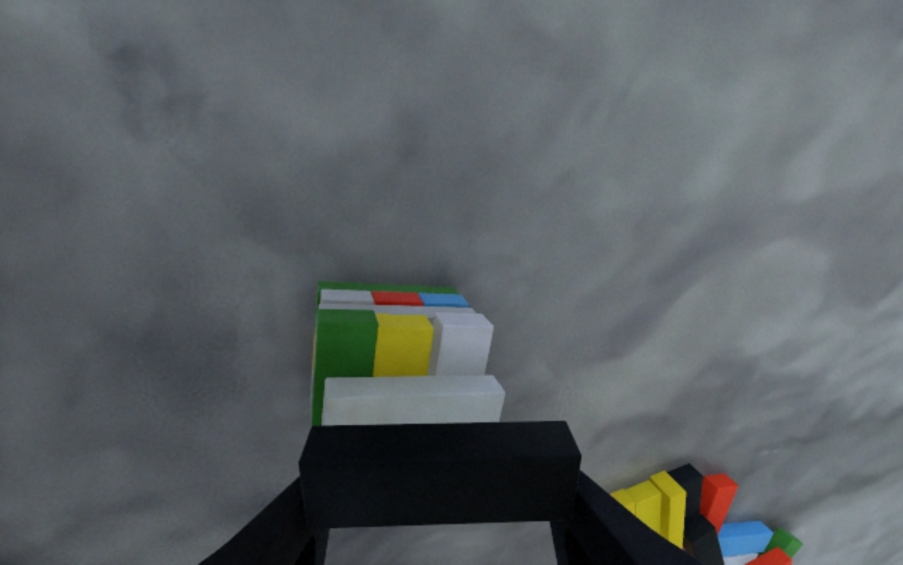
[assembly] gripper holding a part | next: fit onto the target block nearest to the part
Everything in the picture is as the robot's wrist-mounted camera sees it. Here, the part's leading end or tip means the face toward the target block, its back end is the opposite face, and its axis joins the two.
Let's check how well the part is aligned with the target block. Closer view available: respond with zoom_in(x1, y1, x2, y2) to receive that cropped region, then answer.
zoom_in(210, 205, 570, 565)
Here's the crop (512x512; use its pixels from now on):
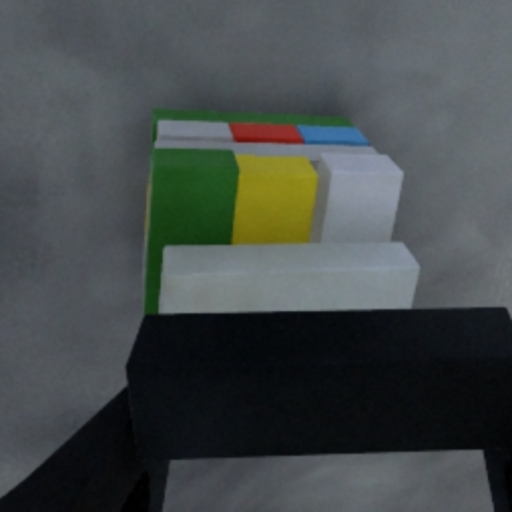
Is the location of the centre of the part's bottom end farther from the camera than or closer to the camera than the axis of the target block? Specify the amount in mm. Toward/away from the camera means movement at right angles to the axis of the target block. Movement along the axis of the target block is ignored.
2.0 mm farther
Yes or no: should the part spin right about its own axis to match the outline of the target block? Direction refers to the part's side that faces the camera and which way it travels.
Yes
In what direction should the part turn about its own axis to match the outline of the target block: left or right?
Right
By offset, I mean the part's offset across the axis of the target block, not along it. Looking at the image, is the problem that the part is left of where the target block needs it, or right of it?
It's left of it.
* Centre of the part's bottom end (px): [327, 354]
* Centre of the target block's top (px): [275, 209]
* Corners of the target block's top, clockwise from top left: [238, 173], [321, 174], [310, 243], [230, 245]
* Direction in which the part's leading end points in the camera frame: [-0.05, -0.36, 0.93]
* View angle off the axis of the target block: 31°
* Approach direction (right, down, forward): [-0.29, -0.33, 0.90]
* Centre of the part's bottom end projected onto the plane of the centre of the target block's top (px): [274, 220]
